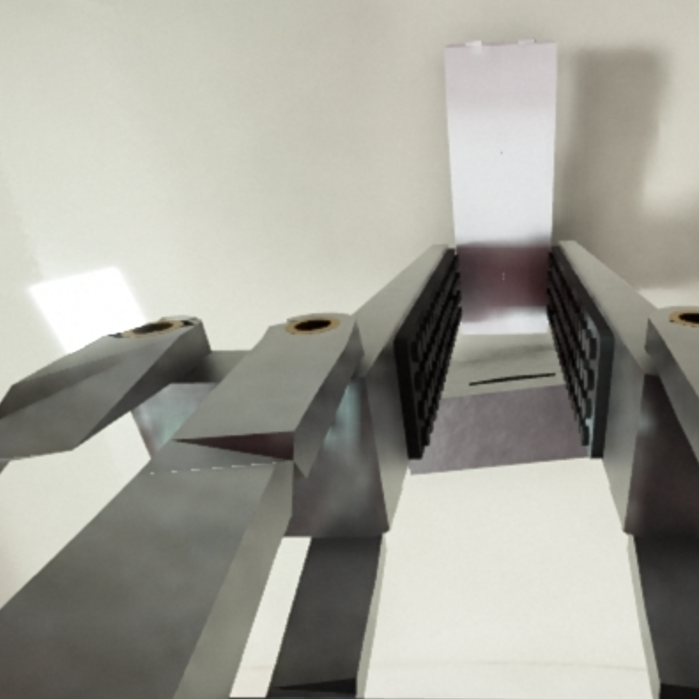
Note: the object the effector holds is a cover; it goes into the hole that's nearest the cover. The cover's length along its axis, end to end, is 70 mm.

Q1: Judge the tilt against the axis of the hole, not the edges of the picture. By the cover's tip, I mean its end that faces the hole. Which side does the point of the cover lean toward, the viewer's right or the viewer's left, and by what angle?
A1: The viewer's left, 6.2°

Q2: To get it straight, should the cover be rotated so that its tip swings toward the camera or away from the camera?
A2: Toward the camera
